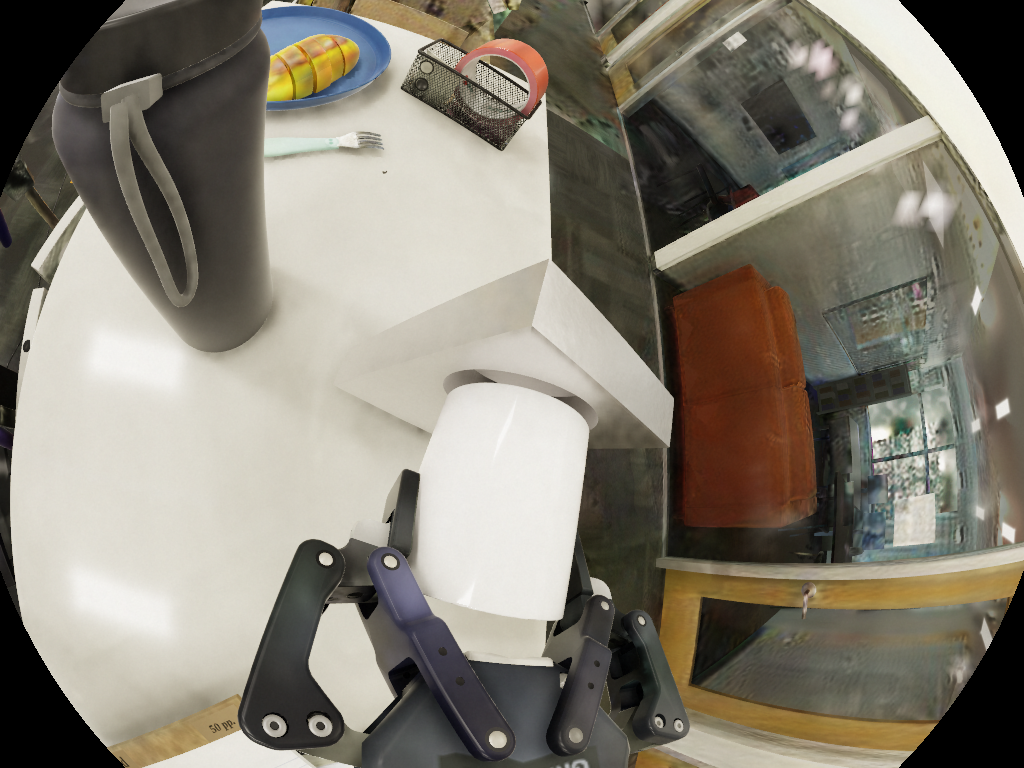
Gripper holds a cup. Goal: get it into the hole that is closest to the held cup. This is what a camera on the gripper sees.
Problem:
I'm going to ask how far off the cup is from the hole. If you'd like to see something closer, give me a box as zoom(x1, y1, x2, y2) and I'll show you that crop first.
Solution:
zoom(390, 360, 740, 710)
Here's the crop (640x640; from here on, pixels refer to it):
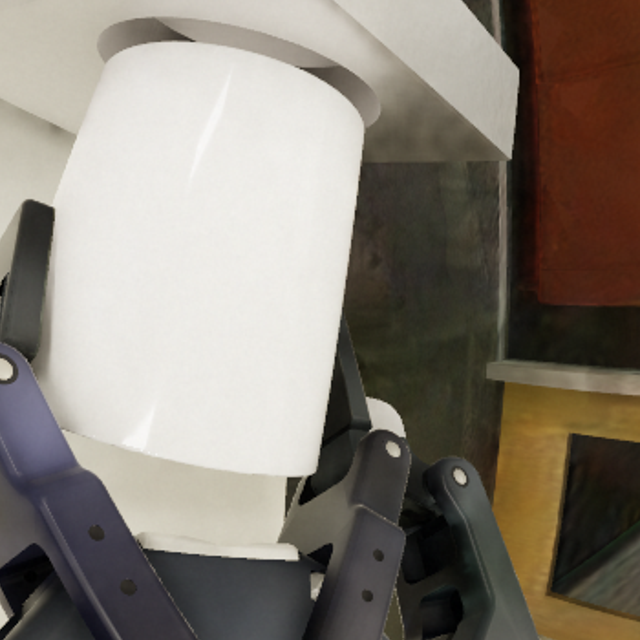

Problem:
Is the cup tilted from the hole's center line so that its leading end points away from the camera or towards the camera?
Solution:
Away

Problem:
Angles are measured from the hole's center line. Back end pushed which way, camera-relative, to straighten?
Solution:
Away from the camera.

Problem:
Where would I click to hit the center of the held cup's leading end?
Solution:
x=231, y=108

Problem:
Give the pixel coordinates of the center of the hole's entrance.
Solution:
x=236, y=86

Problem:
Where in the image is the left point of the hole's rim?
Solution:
x=97, y=50

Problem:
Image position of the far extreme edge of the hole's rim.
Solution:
x=226, y=124

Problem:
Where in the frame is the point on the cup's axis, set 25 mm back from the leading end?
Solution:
x=207, y=205

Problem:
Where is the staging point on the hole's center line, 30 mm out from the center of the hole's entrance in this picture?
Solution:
x=205, y=205

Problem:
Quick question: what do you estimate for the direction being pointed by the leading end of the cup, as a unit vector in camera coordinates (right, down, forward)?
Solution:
[0.23, -0.86, 0.46]

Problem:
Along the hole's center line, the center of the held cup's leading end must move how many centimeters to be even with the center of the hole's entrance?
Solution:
0.49 cm

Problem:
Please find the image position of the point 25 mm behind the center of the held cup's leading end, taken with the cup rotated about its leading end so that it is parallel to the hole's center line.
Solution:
x=206, y=206

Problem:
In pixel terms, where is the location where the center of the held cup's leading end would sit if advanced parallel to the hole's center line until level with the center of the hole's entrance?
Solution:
x=236, y=90

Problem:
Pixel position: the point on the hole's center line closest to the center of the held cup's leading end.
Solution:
x=231, y=104
